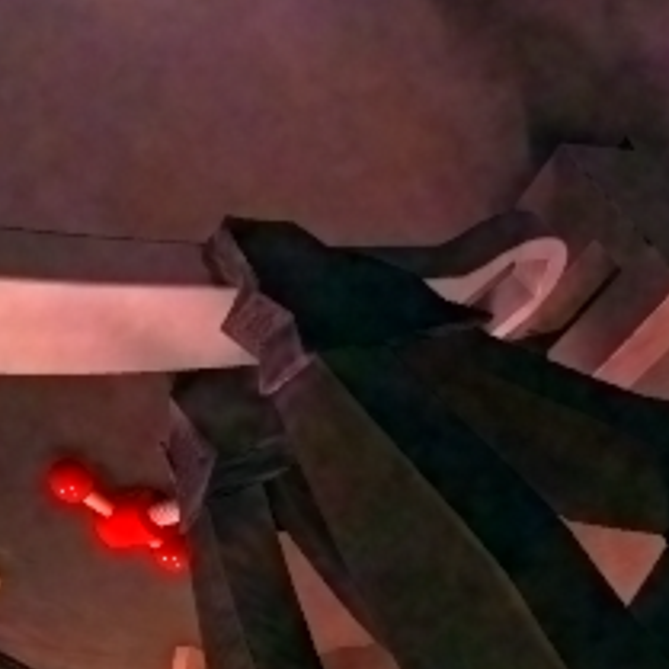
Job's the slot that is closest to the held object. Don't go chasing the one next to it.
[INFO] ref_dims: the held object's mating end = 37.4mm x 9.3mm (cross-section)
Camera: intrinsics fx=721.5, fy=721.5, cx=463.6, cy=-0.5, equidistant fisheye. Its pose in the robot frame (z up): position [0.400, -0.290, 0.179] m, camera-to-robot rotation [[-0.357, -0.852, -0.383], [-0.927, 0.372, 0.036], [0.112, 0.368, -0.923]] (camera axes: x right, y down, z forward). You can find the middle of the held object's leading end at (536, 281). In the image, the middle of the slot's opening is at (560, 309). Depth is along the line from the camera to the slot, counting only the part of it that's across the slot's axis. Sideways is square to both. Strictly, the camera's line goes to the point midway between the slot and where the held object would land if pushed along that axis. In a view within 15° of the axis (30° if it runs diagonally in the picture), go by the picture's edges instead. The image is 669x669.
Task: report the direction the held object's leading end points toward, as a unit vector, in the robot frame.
[-0.71, -0.49, -0.52]
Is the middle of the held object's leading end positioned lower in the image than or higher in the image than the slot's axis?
Higher
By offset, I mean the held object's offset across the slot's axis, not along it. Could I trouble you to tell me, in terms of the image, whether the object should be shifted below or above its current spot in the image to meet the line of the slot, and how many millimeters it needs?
Below, 7.6 mm
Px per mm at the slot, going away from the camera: 3.3
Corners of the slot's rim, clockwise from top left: (594, 238), (622, 270), (527, 373), (504, 341)
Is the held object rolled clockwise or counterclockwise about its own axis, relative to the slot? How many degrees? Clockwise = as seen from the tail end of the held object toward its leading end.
4.0° counterclockwise
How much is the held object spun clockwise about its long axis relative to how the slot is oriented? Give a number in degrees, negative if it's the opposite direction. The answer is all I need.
-4.0
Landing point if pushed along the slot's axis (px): (555, 278)
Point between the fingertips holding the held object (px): (203, 281)
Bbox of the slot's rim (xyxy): [504, 238, 622, 373]
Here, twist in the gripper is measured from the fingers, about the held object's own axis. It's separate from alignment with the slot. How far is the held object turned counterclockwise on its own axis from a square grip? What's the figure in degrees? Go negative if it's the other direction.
2.6
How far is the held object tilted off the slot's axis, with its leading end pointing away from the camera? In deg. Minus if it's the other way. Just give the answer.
3.5
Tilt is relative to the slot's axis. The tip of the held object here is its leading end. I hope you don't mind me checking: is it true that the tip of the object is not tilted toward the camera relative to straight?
Yes
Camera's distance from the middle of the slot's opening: 17.9 cm
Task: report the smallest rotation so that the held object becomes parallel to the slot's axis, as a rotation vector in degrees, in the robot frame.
[-2, 1, 2]
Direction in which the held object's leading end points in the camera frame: [0.64, 0.23, 0.73]
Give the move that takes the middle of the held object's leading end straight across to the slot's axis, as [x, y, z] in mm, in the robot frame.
[-5.0, 1.5, 5.6]
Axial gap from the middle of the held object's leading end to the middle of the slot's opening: 7.3 mm
